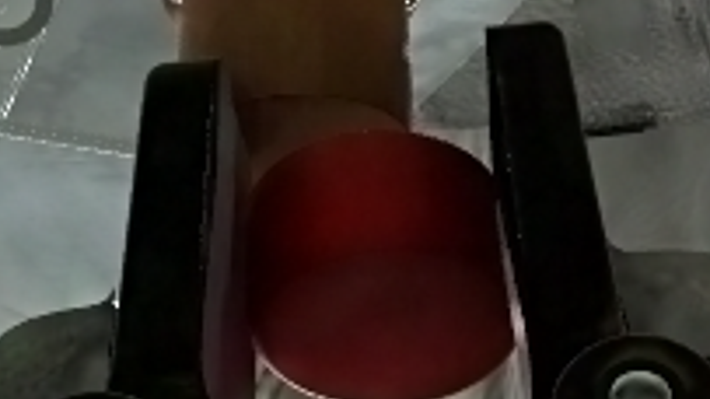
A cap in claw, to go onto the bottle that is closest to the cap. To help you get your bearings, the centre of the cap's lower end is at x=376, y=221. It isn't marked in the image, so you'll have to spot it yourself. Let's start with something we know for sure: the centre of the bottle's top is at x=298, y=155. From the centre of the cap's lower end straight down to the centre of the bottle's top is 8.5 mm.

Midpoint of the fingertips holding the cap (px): x=359, y=118
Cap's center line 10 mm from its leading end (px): x=378, y=311
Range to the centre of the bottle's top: 16.0 cm
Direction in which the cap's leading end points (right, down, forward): [-0.01, -0.71, 0.70]
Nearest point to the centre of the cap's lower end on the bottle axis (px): x=300, y=236
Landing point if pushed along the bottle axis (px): x=371, y=140
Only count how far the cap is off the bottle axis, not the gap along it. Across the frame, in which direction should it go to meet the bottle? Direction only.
left
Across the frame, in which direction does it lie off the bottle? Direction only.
right
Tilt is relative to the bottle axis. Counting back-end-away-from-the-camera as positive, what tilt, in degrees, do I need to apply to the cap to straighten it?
12 degrees
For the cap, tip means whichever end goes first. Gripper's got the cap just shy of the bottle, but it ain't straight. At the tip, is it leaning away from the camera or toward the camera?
Away
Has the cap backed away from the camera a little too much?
No
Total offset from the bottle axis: 7.5 mm
